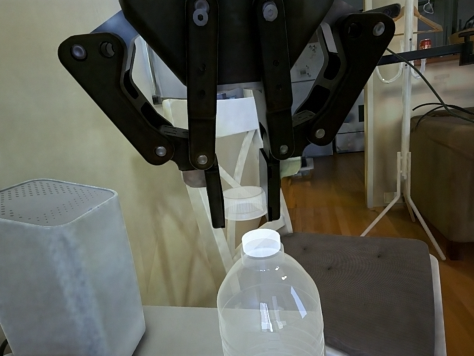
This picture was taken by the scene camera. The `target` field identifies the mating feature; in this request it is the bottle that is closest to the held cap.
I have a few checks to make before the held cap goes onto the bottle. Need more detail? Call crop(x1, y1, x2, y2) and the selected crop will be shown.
crop(220, 170, 330, 280)
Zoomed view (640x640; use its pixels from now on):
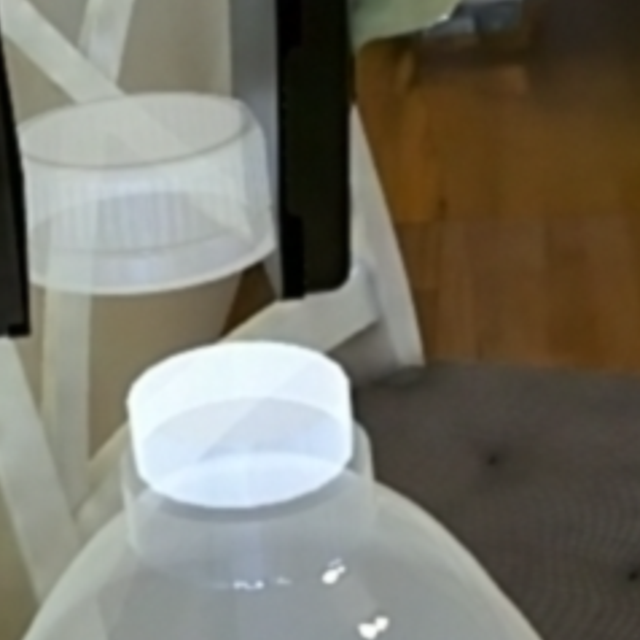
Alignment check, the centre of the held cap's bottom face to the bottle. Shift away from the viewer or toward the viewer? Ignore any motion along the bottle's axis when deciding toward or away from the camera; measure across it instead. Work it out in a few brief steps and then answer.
Lower end at (143, 238), bottle at (237, 389)
Gap along the axis ≈ 15.3 mm
Pushed straight on, it lands at (159, 379)
Its miss has a component of 17.7 px away from the viewer
Scale that way ≈ 4.57 px/mm
Offset = 17.7 / 4.57 = 3.9 mm
Final answer: Toward
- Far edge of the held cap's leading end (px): (140, 191)
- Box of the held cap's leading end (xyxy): [3, 190, 282, 295]
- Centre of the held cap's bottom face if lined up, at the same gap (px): (221, 244)
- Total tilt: 1°
